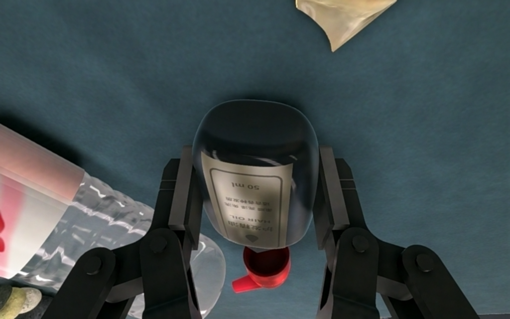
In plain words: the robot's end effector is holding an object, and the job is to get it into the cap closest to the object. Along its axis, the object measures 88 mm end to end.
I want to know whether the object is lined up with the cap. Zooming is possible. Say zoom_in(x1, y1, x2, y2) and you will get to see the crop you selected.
zoom_in(120, 89, 350, 319)
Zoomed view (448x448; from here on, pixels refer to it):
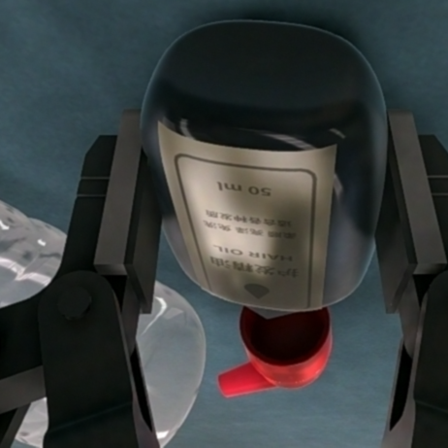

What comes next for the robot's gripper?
Swing the object's back end 4 deg left and 5 deg to the far side, pivoting on its leading end. Move the object 1.6 mm to the far side. Then guide it straight in.
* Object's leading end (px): [274, 276]
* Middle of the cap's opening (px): [284, 320]
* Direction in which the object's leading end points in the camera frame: [0.05, 0.60, 0.80]
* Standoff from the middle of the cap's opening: 34.6 mm
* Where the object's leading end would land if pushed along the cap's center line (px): [285, 324]
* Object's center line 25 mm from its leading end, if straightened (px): [264, 230]
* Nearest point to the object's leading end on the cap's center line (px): [273, 271]
